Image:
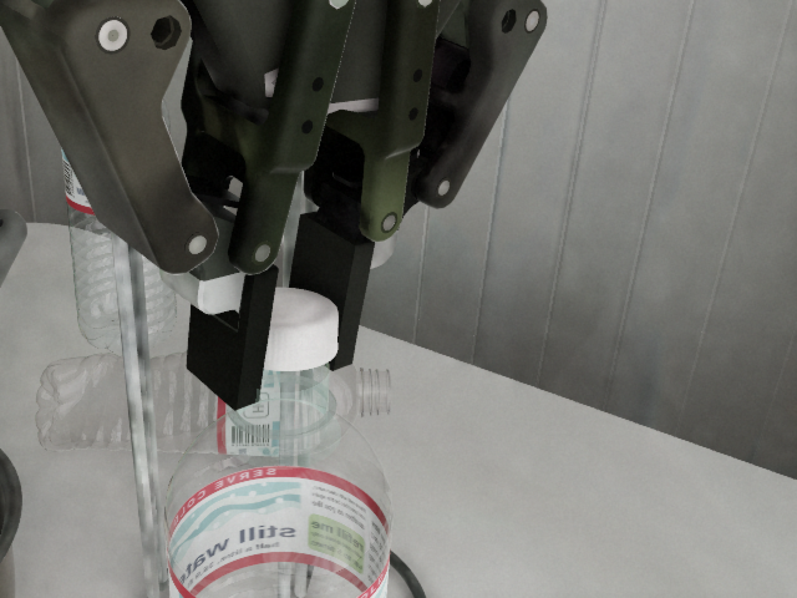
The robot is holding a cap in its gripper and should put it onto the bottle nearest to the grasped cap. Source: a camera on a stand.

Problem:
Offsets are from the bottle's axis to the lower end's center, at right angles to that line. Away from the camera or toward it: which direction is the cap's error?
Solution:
Away from the camera.

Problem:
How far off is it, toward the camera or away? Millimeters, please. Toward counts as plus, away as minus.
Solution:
-4 mm

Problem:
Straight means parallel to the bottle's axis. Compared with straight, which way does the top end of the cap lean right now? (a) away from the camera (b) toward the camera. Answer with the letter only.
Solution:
a

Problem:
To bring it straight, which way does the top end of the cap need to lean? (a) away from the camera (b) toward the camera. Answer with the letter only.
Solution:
b
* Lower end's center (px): (283, 346)
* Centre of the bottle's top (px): (282, 402)
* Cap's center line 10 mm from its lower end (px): (285, 310)
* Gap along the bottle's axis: 15 mm
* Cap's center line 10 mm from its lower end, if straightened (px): (284, 312)
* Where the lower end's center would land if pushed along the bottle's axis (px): (282, 393)
